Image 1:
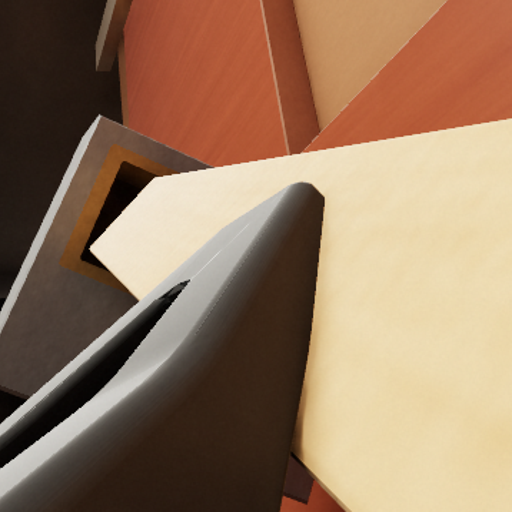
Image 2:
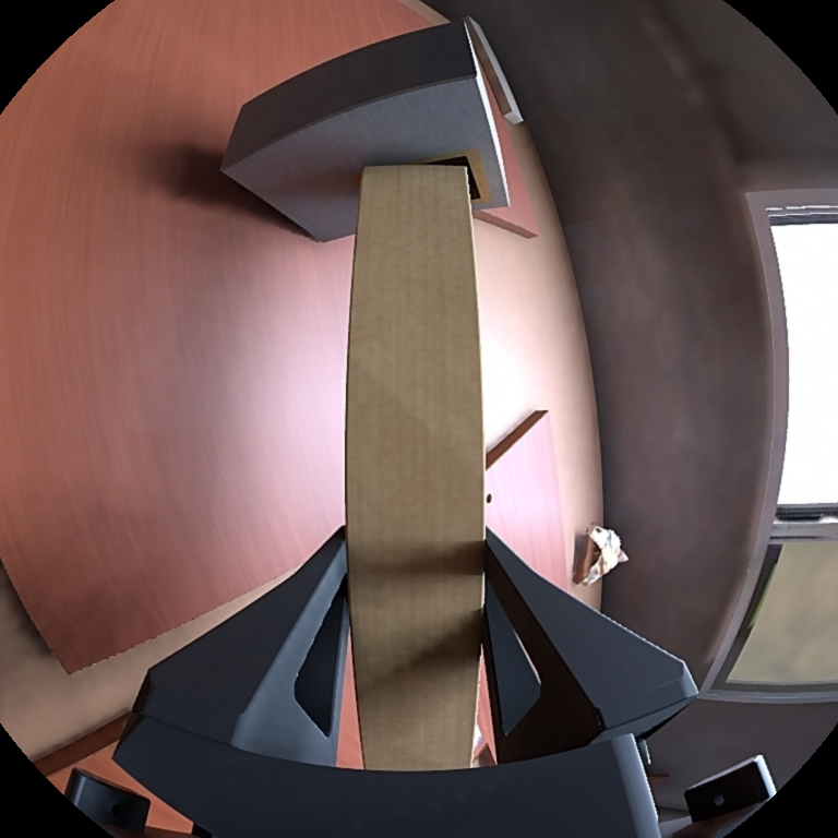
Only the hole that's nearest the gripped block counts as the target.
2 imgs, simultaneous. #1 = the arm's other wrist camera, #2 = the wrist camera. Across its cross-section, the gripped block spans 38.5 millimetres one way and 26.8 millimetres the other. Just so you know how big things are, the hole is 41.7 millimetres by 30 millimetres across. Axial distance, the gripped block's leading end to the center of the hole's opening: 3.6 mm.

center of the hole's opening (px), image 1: (167, 236)
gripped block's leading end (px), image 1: (171, 258)
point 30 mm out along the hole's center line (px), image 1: (195, 232)
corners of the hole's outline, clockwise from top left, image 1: (122, 160), (248, 216), (213, 314), (79, 259)
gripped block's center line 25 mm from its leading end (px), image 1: (189, 267)
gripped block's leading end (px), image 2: (414, 187)
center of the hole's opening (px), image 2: (424, 187)
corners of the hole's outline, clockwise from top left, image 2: (362, 179), (466, 155), (481, 198), (392, 214)
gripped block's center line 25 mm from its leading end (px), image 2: (414, 235)
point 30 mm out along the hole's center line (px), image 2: (426, 247)
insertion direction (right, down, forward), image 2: [-0.02, -1.00, 0.02]
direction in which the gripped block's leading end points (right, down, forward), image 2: [-0.01, -0.99, 0.12]
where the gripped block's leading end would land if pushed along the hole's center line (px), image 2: (414, 181)
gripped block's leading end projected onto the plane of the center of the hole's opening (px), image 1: (168, 259)
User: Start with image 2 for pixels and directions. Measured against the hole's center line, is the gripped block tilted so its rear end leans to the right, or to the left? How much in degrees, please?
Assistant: 1° left
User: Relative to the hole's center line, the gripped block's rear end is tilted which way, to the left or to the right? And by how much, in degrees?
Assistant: 1° left
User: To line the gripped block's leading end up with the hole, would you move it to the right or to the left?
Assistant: right
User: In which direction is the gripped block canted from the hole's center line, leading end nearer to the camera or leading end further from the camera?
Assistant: further
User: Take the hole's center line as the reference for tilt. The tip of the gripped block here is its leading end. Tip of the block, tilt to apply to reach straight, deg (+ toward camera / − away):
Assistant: 6°
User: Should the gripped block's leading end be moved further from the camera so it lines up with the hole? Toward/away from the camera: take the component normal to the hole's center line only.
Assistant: yes
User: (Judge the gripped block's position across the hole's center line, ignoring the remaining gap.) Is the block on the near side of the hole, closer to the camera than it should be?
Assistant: Yes
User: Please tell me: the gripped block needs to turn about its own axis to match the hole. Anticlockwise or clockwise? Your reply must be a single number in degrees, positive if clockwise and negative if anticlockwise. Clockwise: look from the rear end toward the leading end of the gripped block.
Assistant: -20
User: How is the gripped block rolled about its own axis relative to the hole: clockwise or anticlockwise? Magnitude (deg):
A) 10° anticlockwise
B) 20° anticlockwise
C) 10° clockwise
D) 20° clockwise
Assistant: D
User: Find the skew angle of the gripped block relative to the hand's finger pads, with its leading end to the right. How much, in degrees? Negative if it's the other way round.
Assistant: 0
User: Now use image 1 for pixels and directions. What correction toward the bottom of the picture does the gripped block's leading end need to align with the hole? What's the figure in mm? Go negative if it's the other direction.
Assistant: -6.2
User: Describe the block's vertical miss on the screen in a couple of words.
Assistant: Too far down
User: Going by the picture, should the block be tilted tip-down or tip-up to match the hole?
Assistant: tip-down
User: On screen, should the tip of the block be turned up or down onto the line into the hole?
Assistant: down
